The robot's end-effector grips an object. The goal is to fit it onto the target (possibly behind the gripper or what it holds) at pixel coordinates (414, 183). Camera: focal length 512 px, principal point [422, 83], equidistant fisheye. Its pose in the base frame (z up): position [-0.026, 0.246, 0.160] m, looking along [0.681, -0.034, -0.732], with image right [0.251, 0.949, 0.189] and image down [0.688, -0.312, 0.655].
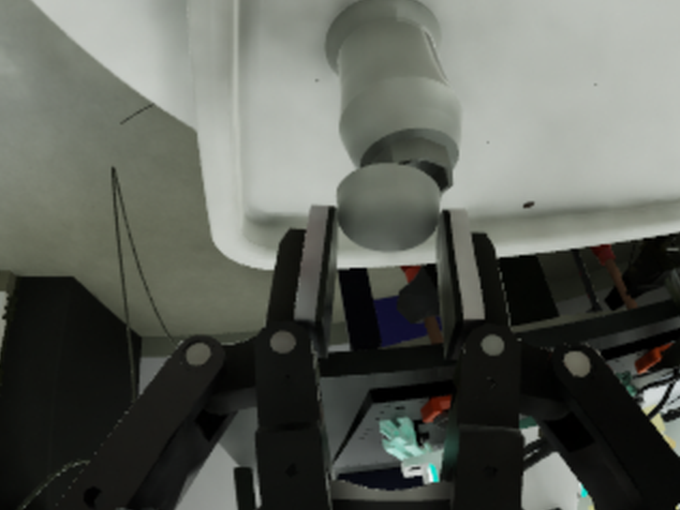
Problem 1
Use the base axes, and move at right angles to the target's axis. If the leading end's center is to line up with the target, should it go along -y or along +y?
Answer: +y
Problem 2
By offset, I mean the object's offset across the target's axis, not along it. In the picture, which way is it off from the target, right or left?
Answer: left
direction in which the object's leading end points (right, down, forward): [-0.04, -0.60, 0.80]
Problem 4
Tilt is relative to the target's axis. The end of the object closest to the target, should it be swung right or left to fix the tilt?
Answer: It should be swung left.
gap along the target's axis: 3 mm
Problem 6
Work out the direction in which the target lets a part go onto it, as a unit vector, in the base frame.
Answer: [0.00, 0.00, -1.00]
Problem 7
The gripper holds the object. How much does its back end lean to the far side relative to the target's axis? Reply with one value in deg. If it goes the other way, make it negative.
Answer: -6
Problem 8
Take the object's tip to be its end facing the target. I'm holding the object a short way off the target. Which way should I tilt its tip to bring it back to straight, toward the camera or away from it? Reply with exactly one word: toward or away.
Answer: toward
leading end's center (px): [388, 199]
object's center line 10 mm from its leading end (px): [388, 227]
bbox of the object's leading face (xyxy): [335, 163, 440, 230]
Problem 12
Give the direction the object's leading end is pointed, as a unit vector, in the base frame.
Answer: [0.12, 0.13, -0.98]
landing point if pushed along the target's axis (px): [386, 190]
